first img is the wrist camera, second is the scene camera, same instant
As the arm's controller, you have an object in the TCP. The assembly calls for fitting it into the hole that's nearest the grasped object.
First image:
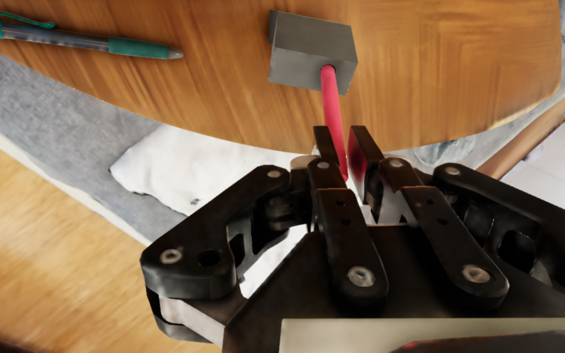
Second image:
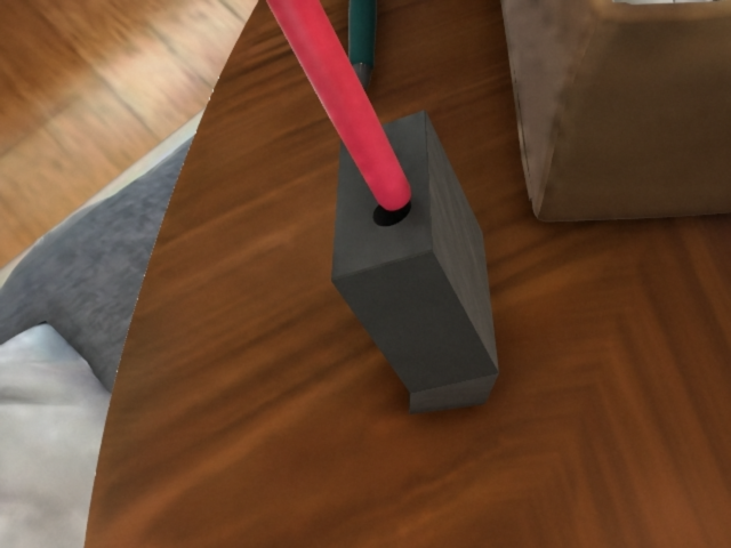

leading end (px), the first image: [327, 69]
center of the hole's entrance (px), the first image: [327, 71]
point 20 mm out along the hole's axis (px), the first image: [329, 88]
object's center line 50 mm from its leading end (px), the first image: [332, 116]
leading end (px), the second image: [397, 201]
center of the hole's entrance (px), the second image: [391, 210]
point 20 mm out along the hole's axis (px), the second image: [358, 152]
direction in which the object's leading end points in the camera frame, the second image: [0.39, 0.63, 0.67]
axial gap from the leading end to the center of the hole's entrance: 1 mm
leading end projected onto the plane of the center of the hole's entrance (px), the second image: [399, 205]
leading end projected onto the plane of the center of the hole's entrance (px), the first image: [327, 68]
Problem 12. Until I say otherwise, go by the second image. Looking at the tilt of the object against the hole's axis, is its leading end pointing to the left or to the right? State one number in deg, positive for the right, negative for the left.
-1
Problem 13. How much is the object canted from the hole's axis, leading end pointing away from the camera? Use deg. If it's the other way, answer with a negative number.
0
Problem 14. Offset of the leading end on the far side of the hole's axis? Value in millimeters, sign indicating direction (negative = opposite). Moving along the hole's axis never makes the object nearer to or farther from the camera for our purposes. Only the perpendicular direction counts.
0
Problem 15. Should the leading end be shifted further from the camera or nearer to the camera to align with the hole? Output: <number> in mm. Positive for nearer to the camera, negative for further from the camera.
0
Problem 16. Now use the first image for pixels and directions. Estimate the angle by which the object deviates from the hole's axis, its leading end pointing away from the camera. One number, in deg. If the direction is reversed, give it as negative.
1
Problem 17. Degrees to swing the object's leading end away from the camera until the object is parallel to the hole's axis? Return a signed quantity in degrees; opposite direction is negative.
-1
